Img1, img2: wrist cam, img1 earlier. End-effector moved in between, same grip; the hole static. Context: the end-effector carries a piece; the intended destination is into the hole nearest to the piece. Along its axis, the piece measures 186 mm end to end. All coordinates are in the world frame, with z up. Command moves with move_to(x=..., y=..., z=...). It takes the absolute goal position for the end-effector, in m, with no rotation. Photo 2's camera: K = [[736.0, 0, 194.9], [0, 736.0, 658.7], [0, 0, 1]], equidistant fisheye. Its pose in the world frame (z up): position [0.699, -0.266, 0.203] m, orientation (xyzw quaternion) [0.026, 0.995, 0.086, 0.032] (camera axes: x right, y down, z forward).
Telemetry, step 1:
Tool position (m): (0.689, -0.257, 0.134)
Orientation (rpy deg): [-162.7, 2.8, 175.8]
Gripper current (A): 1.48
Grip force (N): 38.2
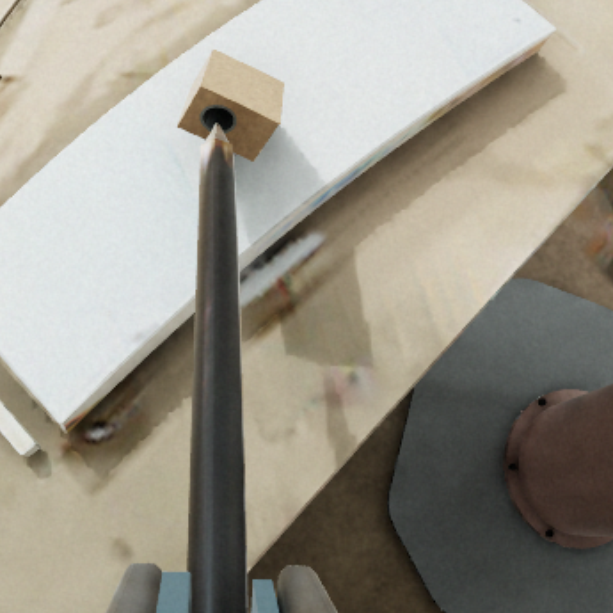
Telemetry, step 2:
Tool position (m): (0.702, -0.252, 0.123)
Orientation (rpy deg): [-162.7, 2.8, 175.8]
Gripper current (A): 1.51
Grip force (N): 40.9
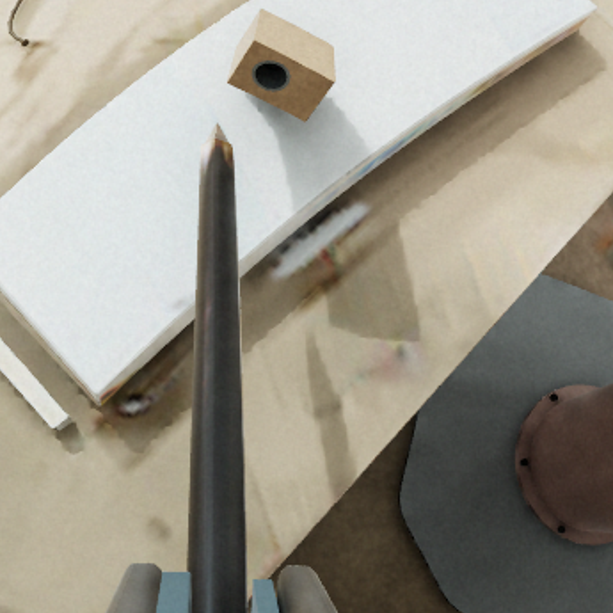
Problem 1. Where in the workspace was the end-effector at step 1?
(0.689, -0.257, 0.134)
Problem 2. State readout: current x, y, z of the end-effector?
(0.702, -0.252, 0.123)
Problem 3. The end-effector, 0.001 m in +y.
move_to(x=0.702, y=-0.251, z=0.123)
